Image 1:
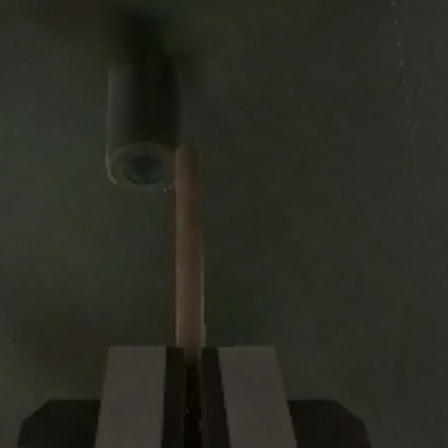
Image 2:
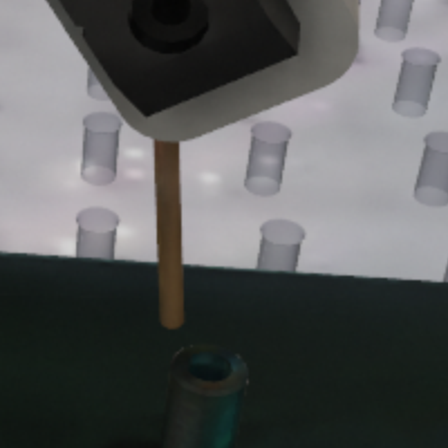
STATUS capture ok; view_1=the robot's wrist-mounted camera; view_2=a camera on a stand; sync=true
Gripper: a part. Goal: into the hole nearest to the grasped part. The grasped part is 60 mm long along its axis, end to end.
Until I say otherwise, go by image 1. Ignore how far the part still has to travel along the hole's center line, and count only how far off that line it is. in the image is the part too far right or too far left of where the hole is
too far right

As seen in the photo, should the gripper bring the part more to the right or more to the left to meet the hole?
It should bring it more to the left.

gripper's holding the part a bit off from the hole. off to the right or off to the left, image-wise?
to the right

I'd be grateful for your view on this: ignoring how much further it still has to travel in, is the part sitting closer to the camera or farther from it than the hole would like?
closer

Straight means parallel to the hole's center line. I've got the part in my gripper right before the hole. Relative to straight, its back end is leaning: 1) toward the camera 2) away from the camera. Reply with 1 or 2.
1

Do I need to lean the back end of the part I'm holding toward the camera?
No.

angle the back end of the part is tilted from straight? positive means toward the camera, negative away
+6.8°
